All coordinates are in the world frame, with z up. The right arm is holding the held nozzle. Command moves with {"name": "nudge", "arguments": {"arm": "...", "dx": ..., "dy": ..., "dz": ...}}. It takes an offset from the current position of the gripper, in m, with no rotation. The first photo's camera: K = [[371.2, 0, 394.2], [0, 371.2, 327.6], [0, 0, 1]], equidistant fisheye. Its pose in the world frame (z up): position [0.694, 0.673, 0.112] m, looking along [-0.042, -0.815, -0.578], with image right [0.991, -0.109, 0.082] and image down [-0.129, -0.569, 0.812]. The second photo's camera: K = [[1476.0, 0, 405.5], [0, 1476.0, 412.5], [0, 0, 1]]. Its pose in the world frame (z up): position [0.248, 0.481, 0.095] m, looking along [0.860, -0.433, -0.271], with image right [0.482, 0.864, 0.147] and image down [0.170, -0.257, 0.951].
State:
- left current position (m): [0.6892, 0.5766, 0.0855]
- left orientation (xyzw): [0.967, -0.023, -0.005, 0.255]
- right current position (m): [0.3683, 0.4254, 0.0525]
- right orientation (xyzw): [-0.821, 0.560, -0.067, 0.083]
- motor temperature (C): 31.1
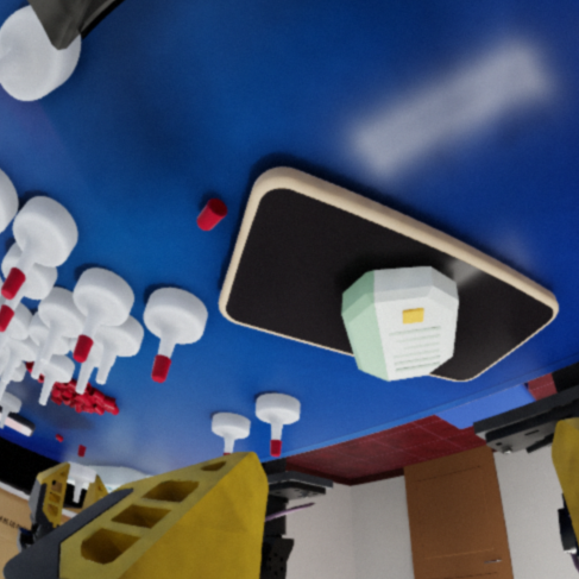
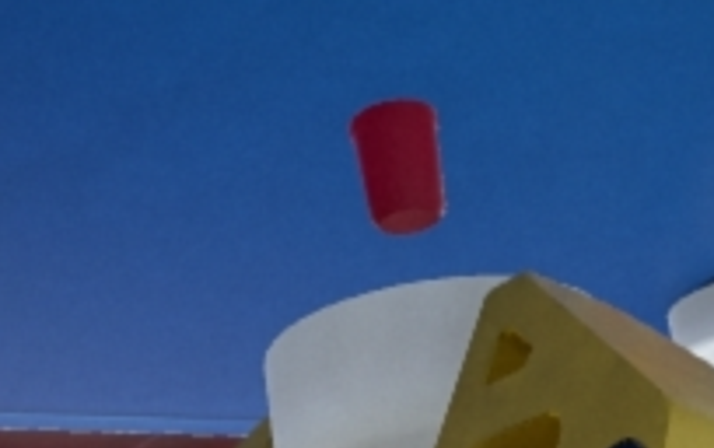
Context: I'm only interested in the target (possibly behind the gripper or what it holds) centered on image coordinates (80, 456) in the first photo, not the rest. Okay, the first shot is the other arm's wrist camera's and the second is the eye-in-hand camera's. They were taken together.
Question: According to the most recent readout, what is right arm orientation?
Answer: [-0.821, 0.560, -0.067, 0.083]

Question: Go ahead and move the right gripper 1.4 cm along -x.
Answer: {"name": "nudge", "arguments": {"arm": "right", "dx": -0.0140, "dy": 0.0000, "dz": 0.0000}}
